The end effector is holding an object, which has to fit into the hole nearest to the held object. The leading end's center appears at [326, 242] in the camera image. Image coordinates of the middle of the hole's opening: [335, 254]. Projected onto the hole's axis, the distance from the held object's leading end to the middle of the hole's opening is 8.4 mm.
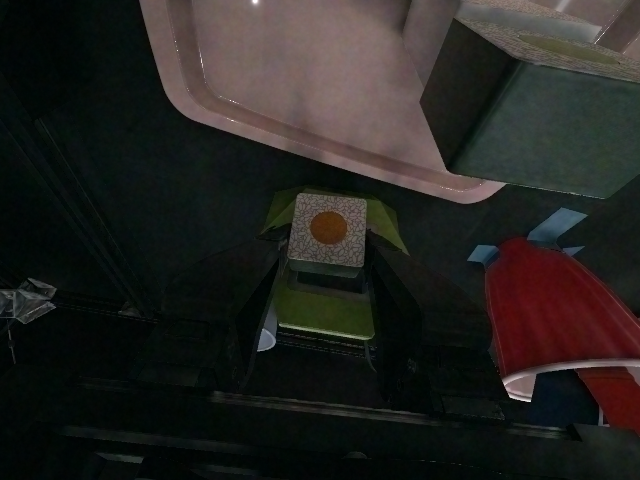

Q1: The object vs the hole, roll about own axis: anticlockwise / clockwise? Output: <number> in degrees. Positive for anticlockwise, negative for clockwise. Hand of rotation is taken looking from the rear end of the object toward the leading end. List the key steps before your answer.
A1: Across its leading end, its midline runs from [294, 239] to [358, 246]
Matched to the hole, that would run from [294, 238] to [358, 247]
So it's rolled about 2° anticlockwise
So: 2
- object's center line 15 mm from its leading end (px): [327, 232]
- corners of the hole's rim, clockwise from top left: [307, 218], [371, 229], [366, 294], [295, 282]
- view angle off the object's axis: 22 degrees
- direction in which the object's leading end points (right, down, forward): [-0.03, 0.38, 0.92]
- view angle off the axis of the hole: 21 degrees
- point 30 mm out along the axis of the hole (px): [344, 234]
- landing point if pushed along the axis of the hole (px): [324, 248]
